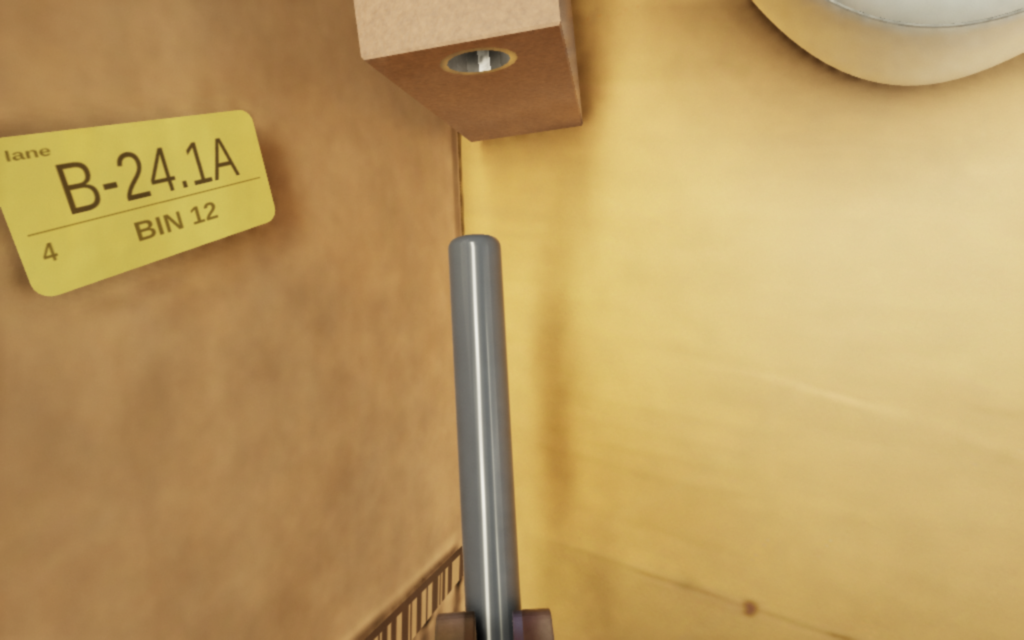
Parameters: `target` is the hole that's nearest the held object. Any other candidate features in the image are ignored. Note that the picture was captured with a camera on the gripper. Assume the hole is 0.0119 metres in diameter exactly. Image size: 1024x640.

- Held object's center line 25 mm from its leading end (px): [480, 359]
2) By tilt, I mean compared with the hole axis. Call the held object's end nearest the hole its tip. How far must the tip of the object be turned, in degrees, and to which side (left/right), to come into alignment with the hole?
3 degrees, left
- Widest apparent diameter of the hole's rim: 63 px
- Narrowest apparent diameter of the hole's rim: 21 px
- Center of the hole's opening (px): [478, 61]
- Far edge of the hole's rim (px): [479, 72]
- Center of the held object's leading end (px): [474, 238]
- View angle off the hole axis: 72°
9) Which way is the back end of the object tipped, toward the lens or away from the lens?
Toward the lens
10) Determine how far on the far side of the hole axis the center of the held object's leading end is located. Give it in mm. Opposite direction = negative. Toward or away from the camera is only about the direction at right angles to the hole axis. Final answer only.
+6.8
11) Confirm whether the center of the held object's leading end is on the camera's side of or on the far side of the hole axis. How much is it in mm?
6.8 mm to the far side
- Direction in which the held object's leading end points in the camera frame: [-0.06, -0.99, 0.10]
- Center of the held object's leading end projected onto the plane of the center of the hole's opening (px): [455, 75]
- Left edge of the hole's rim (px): [446, 65]
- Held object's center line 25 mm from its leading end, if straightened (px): [488, 357]
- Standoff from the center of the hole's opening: 32.6 mm
